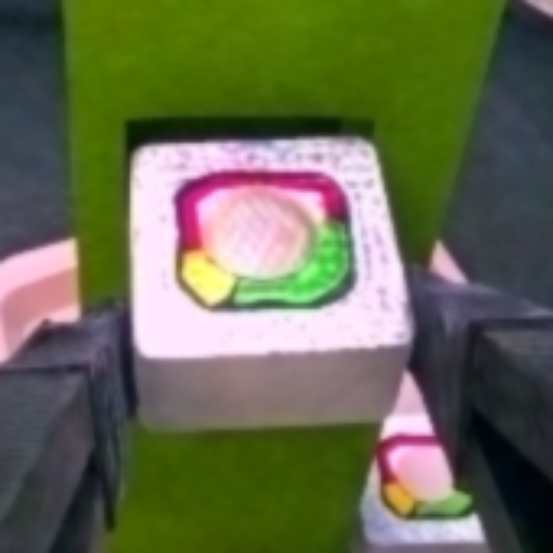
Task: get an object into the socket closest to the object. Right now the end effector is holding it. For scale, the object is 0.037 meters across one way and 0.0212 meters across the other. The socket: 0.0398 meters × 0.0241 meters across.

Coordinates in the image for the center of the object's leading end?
(249,183)
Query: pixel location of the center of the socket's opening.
(246,171)
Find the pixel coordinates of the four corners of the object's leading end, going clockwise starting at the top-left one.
(132,143), (369,135), (354,218), (138,227)
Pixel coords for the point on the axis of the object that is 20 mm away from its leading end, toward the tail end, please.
(261,286)
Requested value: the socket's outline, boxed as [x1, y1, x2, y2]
[124, 115, 376, 222]
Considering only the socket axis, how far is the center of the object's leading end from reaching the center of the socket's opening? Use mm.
6.1 mm
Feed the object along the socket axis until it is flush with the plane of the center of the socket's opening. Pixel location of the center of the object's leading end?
(245,156)
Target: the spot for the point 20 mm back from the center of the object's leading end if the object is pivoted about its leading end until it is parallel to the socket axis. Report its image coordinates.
(261,279)
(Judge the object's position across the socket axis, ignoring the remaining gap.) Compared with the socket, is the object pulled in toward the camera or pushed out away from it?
Pulled in
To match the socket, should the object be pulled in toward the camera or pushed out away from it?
Pushed out
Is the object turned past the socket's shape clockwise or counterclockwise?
counterclockwise
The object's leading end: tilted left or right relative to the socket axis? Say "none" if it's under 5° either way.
none
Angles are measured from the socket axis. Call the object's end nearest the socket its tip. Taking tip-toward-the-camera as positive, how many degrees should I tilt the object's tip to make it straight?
-5 degrees
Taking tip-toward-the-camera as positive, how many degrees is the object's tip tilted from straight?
5 degrees
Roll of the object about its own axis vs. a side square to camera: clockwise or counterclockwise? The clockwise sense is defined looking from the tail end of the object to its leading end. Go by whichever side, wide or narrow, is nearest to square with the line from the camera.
Clockwise
